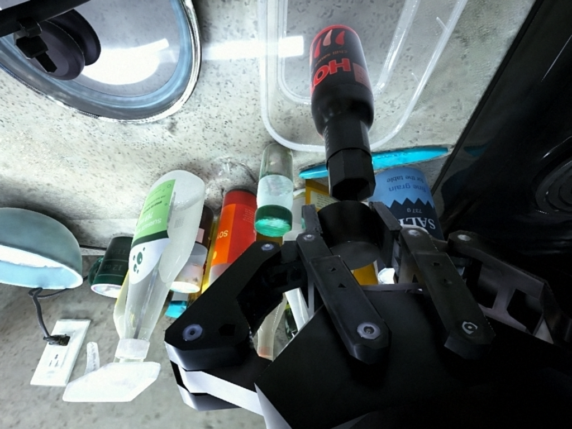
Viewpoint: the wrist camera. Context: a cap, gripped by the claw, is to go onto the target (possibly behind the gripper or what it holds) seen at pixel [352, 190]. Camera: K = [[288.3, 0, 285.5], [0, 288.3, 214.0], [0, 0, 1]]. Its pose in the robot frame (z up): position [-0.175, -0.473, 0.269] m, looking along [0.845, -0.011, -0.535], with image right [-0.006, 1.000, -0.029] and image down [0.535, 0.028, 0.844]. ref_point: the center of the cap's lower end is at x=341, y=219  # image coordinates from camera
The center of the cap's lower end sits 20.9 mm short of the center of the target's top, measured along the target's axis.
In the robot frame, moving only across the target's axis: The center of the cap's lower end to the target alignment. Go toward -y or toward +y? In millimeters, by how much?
8.1 mm +y

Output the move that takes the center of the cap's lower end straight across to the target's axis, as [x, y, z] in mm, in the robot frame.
[0.2, 8.1, 0.0]

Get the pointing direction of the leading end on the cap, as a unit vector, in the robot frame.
[0.09, -0.07, -0.99]

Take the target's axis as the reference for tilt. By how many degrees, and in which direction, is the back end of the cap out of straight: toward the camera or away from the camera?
4°, toward the camera

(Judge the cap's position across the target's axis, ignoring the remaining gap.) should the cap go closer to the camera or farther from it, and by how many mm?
farther from the camera, 2.1 mm

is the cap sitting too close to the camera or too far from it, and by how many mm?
too close to the camera, 2.1 mm

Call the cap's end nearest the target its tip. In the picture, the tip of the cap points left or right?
left

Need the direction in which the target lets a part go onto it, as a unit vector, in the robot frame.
[0.00, 0.00, -1.00]
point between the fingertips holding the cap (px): x=340, y=217
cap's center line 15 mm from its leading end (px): x=345, y=241
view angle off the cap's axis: 55°
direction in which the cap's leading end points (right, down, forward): [-0.04, -0.79, 0.61]
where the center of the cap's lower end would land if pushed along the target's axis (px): x=339, y=190
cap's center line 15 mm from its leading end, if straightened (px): x=343, y=242
